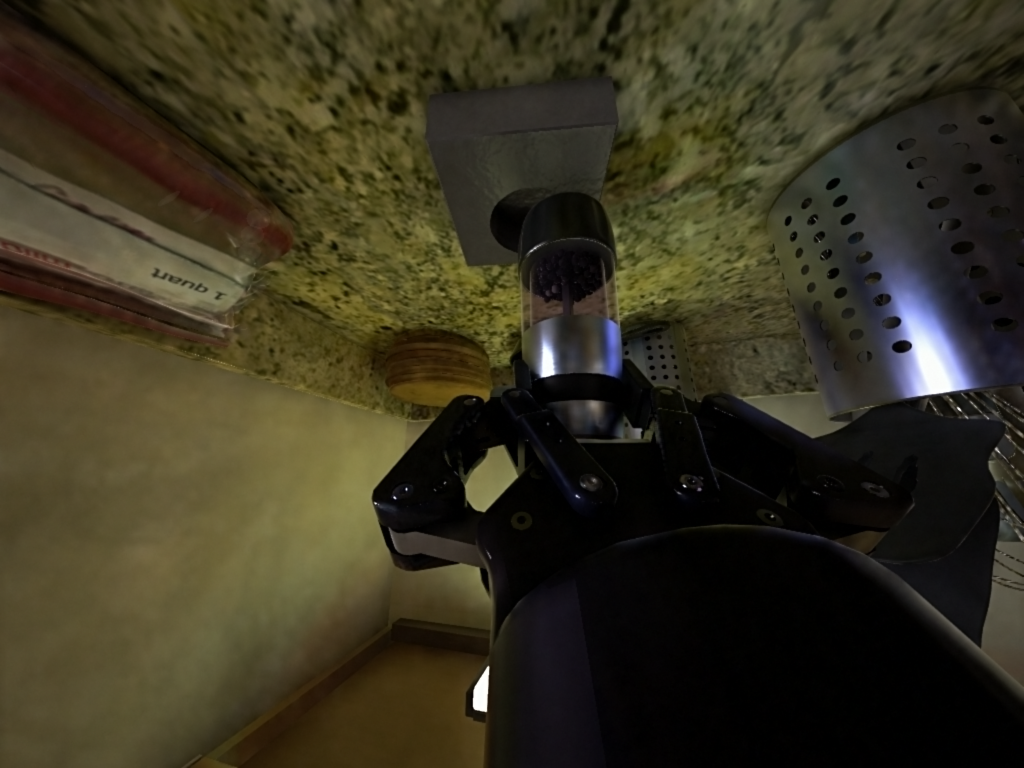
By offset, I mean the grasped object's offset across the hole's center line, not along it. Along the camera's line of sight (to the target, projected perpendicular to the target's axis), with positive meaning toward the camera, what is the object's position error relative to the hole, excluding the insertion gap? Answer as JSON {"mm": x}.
{"mm": 19.4}
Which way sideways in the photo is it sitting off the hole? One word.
right
